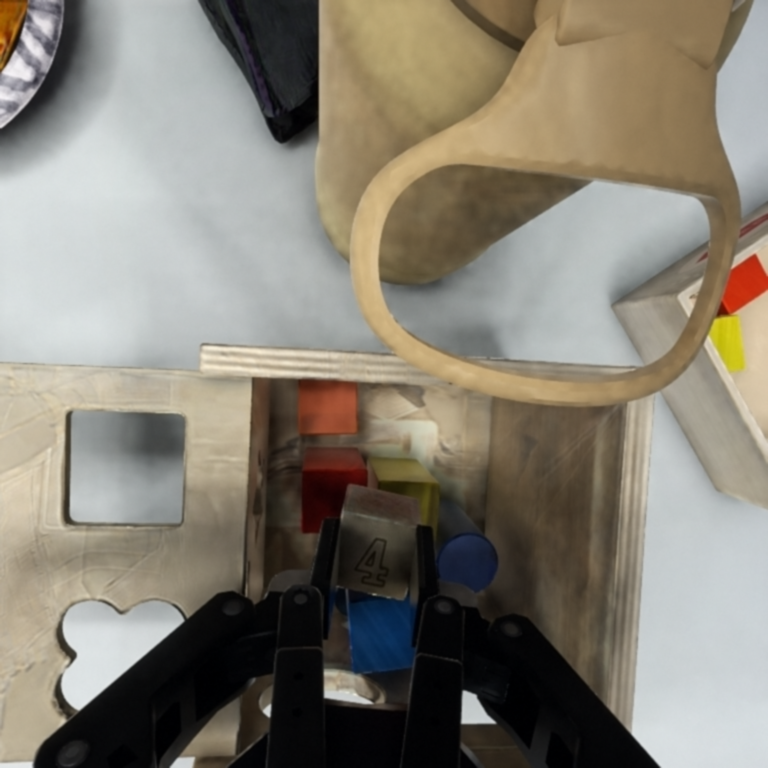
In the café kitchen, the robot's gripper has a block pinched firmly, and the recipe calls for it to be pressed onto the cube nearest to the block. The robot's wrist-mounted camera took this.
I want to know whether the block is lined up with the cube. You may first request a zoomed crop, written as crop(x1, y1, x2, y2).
crop(260, 360, 480, 580)
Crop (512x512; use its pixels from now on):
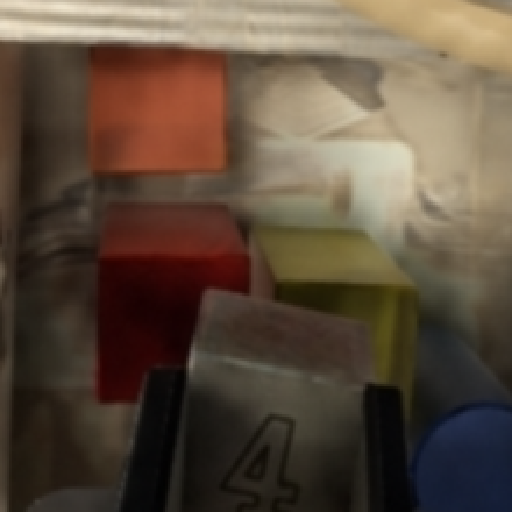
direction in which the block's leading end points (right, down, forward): [0.00, -0.18, 0.98]
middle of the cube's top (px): [173, 329]
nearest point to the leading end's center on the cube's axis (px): [177, 361]
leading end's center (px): [269, 381]
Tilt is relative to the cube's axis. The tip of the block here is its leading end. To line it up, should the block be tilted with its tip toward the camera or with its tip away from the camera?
Tilt it 5° with its tip away from the camera.
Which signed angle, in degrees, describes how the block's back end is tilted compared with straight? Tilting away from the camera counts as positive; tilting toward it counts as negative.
+5°
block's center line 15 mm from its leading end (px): [268, 420]
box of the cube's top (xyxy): [94, 253, 252, 406]
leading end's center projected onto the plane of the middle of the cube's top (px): [259, 348]
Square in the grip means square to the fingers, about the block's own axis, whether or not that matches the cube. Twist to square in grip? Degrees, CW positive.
-8°
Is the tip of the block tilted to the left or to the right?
The tip is tilted to the right.
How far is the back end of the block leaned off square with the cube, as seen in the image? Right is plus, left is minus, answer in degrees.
-8°
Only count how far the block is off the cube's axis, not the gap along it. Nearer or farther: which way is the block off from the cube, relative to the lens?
Farther
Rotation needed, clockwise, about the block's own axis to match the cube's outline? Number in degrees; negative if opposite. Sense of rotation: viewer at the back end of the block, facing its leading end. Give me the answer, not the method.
-11
